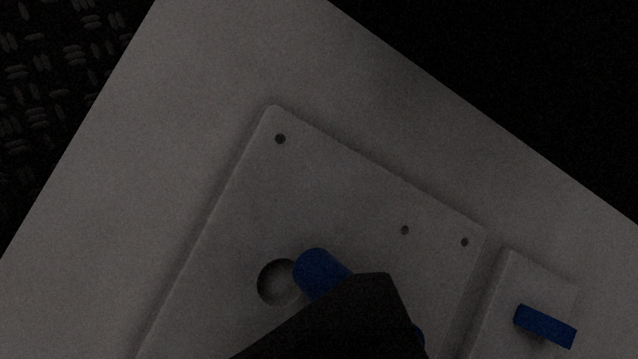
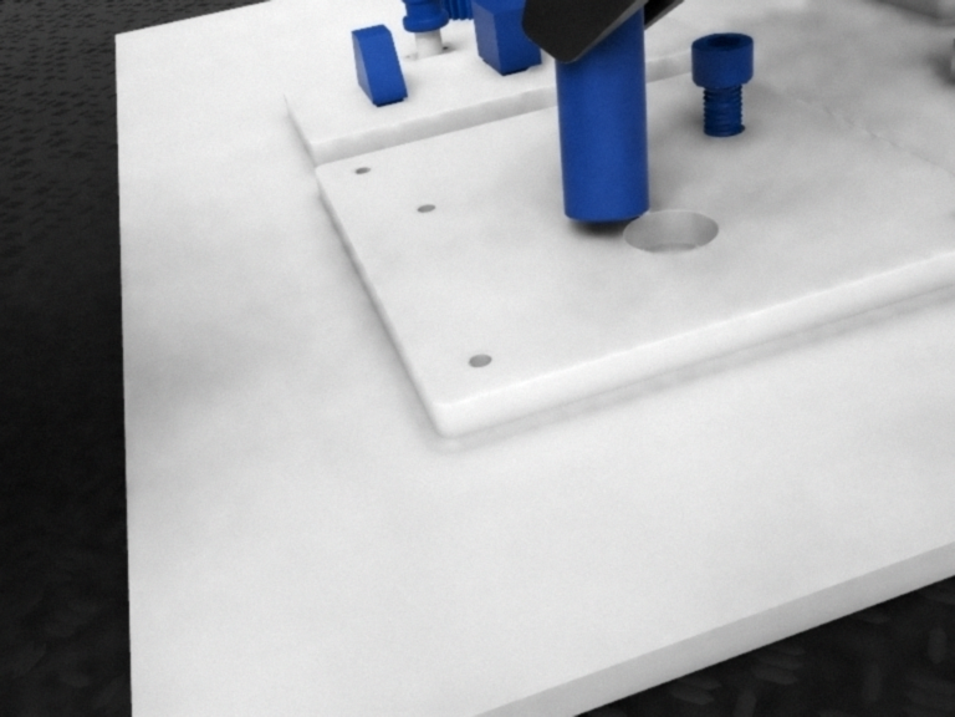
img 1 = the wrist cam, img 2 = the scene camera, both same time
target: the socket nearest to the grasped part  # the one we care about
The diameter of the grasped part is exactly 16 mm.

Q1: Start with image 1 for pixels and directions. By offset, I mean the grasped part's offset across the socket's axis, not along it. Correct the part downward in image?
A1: Yes

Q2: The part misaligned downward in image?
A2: No

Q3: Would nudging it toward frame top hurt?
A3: Yes

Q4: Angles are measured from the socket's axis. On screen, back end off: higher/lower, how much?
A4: Lower, 11°

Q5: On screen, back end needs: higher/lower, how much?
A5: Higher, 11°

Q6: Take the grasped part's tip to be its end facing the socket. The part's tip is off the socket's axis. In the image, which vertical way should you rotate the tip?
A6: Down

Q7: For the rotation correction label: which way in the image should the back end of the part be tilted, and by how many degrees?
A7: Left, 7°

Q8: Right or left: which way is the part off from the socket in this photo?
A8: It's off to the right.

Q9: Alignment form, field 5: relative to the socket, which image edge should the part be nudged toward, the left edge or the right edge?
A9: Left edge

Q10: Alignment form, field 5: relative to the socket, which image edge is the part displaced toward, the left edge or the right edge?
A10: Right edge
